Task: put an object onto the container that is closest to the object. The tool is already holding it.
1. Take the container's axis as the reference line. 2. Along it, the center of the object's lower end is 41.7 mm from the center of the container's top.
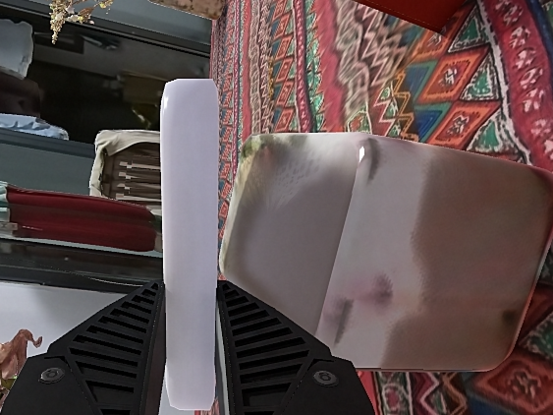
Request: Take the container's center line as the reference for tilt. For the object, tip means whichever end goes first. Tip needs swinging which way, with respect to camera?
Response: Away from the camera.

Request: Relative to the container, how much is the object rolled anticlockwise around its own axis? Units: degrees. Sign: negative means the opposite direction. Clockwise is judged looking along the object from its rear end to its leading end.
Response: -3.7

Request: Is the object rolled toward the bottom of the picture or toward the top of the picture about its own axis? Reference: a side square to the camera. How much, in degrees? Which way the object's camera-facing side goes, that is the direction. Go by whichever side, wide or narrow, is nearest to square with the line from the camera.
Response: 10.3 degrees down

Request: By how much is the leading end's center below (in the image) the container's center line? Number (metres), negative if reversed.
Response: -0.0115

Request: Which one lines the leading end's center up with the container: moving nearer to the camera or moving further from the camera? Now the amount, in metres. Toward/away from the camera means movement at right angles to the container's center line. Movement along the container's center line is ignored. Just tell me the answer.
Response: 0.0171 m further
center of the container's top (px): (268, 224)
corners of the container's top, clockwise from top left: (242, 134), (374, 132), (312, 381), (216, 268)
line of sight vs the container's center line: 66.2 degrees
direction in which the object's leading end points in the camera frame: [1.00, -0.01, 0.00]
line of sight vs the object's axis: 87.5 degrees
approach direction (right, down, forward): [0.96, 0.14, 0.23]
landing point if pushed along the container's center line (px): (284, 205)
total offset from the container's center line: 0.0206 m
